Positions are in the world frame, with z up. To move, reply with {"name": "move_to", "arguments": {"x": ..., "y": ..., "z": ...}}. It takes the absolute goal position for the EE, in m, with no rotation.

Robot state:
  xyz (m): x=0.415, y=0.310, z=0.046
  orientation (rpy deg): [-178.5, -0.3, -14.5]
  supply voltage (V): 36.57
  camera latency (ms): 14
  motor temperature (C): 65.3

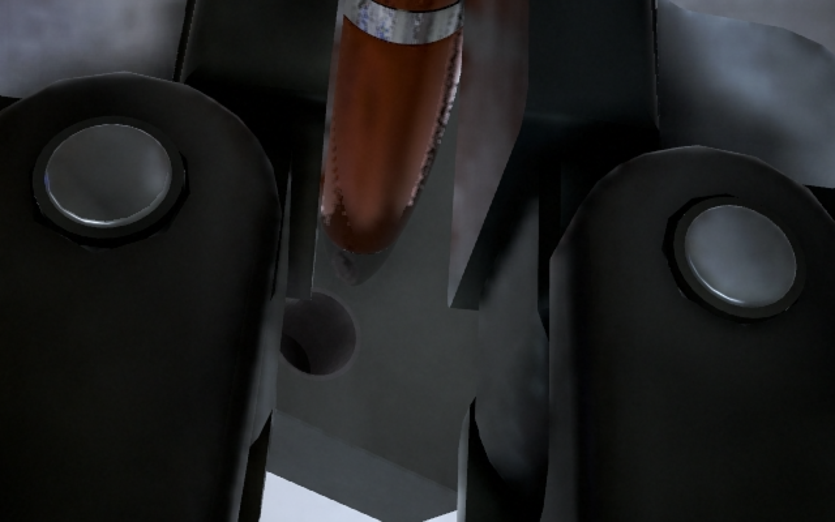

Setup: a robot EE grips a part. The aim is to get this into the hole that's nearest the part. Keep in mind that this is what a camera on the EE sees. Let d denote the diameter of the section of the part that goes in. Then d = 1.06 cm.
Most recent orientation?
[-178.5, -0.3, -14.5]
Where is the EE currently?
x=0.415, y=0.310, z=0.046
